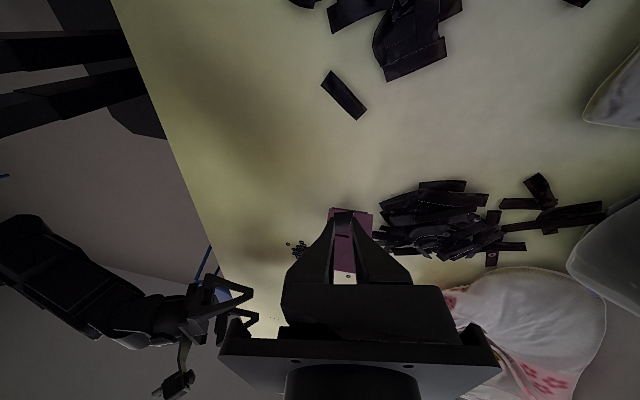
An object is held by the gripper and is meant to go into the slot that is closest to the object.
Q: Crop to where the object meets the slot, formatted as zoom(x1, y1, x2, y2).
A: zoom(290, 170, 390, 270)
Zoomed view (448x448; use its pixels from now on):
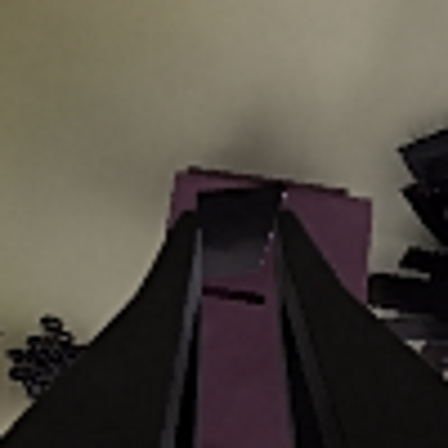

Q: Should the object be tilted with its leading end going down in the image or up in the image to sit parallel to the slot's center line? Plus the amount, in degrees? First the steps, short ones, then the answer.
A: Leading end at [225, 274]
50 mm back along its center line: [238, 205]
If it were straight, that would be at [237, 210]
The difference has a component of 5.8 px up in the image
At about 5.54 px/mm, that's 5.8 / 5.54 = 1.0 mm
Its rear end leans asin(1.0 / 50) = 1° that way, so its leading end points down in the image
So: 1° up

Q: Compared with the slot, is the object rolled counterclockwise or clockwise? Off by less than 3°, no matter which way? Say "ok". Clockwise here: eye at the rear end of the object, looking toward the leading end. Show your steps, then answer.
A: Across its leading end, its midline runs from [191, 276] to [258, 271]
Matched to the slot, that would run from [192, 268] to [258, 279]
So it's rolled about 14° counterclockwise
So: counterclockwise

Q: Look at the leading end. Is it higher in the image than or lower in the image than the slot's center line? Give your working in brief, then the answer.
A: Leading end at [225, 274], slot at [231, 294]
Gap along the axis ≈ 12.4 mm
Pushed straight in, it lands at [223, 285]
Its miss has a component of 9.3 px up in the image
Scale that way ≈ 4.21 px/mm
Offset = 9.3 / 4.21 = 2.2 mm
So: higher
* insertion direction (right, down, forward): [0.05, 0.36, 0.93]
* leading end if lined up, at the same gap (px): [234, 283]
